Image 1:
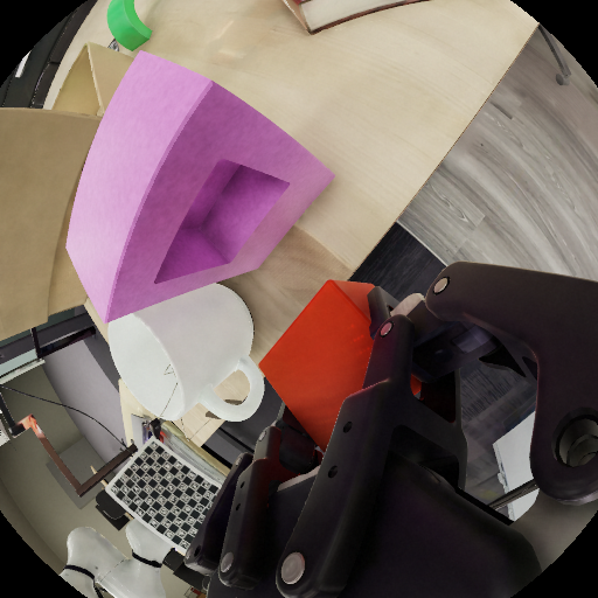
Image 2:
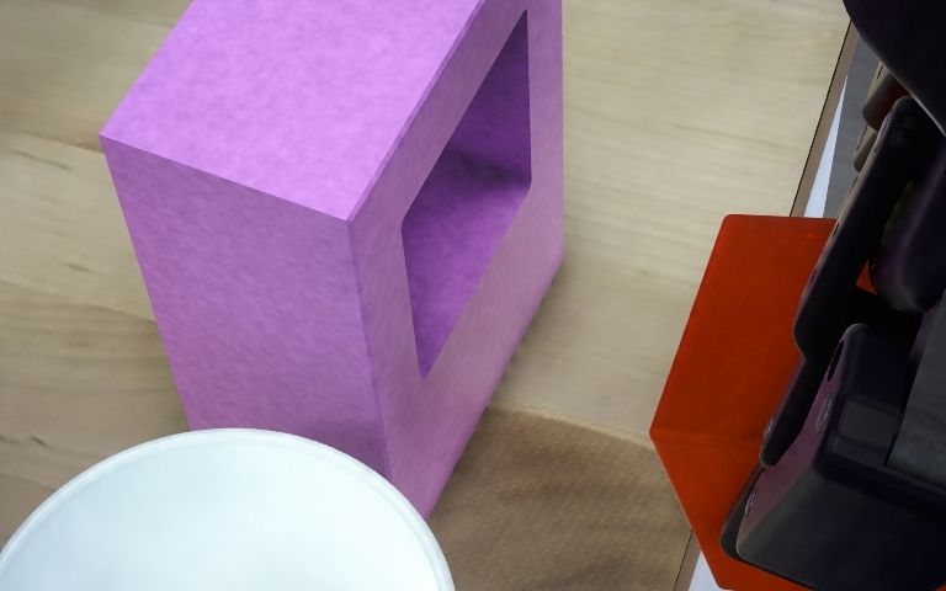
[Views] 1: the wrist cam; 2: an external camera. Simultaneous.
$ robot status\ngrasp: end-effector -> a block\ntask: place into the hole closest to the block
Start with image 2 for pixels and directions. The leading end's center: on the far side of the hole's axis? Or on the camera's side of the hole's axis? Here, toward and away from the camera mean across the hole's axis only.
Far side
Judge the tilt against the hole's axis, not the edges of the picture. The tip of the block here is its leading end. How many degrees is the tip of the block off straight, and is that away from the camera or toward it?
13°, away from the camera
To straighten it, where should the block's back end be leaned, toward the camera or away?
It should be leaned away from the camera.
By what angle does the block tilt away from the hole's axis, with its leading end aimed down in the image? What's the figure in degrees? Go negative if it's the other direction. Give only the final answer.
+15
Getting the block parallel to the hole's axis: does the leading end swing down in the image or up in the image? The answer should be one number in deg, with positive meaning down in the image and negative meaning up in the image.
-15
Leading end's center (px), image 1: [318, 319]
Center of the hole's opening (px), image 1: [226, 226]
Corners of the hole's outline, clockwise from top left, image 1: [220, 157], [291, 183], [230, 263], [152, 285]
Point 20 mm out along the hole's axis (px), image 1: [257, 258]
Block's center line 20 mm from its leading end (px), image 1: [346, 351]
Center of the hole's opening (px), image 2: [472, 201]
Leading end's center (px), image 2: [717, 403]
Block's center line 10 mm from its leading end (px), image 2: [767, 407]
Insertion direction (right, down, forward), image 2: [-0.91, -0.32, 0.27]
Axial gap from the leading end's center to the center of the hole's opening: 55.1 mm
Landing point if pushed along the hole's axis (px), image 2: [455, 310]
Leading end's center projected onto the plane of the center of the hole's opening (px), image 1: [242, 241]
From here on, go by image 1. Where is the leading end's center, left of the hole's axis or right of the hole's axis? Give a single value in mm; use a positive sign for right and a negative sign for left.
+0.4
